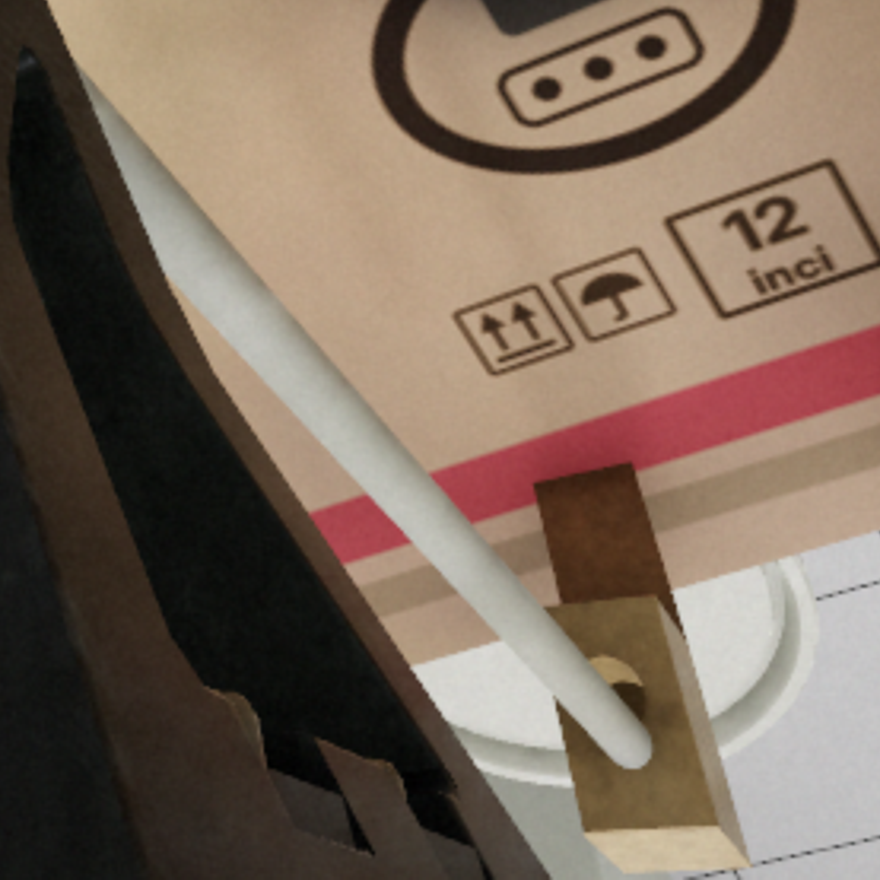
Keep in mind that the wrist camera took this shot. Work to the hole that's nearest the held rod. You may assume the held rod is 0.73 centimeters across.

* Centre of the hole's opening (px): (610, 694)
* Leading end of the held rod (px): (627, 741)
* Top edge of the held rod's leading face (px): (619, 715)
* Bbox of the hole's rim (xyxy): [575, 656, 646, 734]
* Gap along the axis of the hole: 1 mm

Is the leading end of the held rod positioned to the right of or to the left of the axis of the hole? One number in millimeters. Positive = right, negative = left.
1

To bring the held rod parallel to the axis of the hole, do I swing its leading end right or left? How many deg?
Left, 2 degrees

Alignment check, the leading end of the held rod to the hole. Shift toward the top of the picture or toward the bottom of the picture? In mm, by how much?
Up, 7 mm

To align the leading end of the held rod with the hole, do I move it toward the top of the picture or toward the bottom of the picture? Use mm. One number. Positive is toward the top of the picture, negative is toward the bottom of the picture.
7

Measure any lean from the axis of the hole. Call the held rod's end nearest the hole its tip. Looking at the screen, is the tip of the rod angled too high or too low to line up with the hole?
Too low
